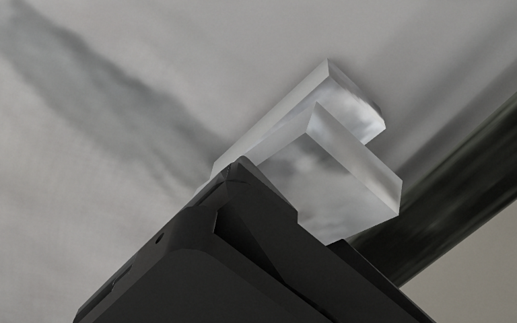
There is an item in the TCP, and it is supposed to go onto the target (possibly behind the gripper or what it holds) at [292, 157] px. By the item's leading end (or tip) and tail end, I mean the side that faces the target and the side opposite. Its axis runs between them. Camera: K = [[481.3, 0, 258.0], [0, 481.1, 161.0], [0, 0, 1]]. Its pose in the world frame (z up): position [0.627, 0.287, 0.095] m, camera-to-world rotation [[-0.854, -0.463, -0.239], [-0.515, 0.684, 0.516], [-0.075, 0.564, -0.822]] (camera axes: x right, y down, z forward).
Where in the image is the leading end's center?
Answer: [289, 185]
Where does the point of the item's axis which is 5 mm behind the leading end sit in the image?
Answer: [286, 193]
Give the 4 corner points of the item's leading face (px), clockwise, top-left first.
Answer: [197, 188], [316, 100], [402, 180], [270, 245]
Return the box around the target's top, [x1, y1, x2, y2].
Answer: [207, 74, 387, 225]
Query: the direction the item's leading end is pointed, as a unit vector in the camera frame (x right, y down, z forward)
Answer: [0.29, -0.66, 0.69]
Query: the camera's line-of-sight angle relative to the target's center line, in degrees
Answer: 34°
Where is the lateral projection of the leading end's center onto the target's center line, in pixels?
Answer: [291, 188]
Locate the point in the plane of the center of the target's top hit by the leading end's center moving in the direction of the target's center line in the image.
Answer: [290, 154]
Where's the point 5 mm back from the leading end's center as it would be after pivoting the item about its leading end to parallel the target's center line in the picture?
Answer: [289, 192]
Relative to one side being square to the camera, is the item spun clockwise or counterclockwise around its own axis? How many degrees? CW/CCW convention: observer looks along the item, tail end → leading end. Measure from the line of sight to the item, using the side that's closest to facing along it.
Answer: clockwise, 29°
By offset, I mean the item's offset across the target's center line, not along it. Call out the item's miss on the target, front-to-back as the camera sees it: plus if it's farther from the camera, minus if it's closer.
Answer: -2 mm
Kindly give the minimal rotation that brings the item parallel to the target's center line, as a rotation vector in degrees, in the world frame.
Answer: [14, -6, 0]
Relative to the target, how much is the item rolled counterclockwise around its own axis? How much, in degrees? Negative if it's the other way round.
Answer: 1
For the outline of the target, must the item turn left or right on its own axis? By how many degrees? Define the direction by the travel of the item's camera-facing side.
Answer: right, 1°
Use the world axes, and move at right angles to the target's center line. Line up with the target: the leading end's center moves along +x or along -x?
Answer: -x
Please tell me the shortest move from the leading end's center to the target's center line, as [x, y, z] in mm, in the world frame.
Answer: [-1.5, 1.2, 0.0]
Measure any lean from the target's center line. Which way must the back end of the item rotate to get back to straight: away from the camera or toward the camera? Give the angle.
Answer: Toward the camera, 9°
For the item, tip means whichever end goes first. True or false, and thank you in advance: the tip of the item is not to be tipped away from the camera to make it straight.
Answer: False
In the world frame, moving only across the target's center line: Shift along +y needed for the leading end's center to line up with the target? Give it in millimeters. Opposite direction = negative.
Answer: 1
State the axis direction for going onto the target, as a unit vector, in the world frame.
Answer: [0.00, 0.00, -1.00]
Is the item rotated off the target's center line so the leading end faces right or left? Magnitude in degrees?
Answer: right, 12°
